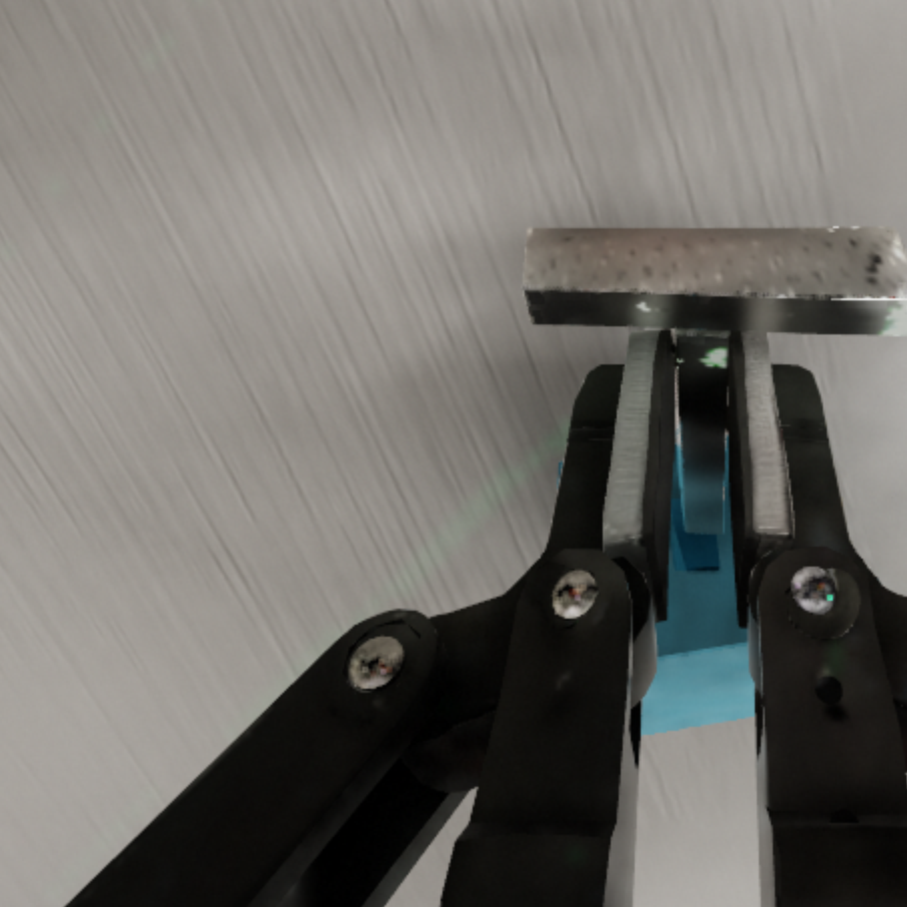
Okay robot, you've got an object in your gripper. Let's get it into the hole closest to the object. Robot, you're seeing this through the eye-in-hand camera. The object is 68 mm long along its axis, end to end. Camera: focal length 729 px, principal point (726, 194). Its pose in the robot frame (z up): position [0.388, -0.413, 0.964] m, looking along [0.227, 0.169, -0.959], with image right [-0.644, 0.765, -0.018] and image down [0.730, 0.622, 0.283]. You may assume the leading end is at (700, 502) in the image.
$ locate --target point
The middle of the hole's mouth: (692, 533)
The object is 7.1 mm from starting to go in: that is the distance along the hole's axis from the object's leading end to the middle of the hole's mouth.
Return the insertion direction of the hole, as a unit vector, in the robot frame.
[0.64, 0.64, -0.42]
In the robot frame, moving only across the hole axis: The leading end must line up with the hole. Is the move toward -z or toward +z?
+z
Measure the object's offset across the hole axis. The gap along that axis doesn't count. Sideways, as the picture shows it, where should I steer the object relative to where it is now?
Further left
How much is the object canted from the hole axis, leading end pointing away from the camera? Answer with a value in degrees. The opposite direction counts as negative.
-1
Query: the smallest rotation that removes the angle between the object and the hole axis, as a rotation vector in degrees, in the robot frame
[0, 4, 5]
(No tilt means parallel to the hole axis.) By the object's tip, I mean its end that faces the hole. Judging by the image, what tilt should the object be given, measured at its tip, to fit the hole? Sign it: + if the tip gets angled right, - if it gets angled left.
6°
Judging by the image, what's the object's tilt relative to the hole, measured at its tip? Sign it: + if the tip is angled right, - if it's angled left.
-6°
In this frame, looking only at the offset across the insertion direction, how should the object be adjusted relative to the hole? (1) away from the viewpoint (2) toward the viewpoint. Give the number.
2
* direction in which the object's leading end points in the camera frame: [-0.01, 0.78, 0.62]
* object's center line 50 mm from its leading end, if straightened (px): (667, 352)
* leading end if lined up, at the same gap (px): (688, 518)
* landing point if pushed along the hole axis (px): (704, 518)
